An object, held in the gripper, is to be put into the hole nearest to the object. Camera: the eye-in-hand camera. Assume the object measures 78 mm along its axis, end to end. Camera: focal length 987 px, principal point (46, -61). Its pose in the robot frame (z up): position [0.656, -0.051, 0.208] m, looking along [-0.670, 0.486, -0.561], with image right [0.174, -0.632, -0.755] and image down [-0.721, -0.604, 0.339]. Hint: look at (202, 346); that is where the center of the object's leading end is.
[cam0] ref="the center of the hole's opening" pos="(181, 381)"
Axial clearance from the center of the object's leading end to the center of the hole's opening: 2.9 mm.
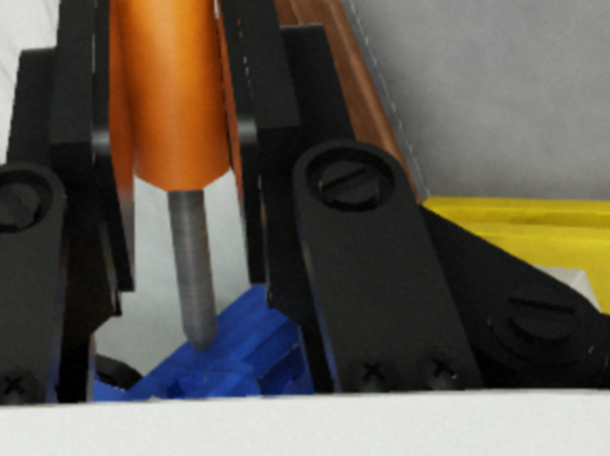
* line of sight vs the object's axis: 49°
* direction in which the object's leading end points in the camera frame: [0.14, 0.94, 0.30]
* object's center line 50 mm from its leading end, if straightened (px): (93, 81)
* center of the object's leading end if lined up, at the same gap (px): (175, 366)
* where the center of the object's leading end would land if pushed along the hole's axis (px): (208, 362)
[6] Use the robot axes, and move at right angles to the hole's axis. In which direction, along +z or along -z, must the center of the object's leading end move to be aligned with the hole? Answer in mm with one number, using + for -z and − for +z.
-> -6.0
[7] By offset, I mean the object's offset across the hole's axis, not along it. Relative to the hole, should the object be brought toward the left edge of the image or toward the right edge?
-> It should be brought toward the left edge.
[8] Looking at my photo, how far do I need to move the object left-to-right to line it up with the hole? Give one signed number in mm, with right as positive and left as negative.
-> -5.5 mm
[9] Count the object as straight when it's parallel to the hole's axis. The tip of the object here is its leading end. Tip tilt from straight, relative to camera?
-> 16° away from the camera.
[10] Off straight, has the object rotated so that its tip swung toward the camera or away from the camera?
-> Away from the camera
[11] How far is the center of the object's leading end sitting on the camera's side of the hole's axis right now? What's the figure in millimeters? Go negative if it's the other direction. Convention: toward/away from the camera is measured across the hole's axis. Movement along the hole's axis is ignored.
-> -2.6
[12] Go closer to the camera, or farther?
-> Closer.
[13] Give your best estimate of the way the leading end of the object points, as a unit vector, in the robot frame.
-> [-0.86, -0.51, 0.05]
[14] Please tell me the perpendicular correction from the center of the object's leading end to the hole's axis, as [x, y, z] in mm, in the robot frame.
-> [-0.6, 0.5, 6.0]
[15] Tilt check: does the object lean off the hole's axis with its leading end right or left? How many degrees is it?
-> left, 13°
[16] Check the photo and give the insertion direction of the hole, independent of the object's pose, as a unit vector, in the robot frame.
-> [-0.63, -0.78, 0.00]
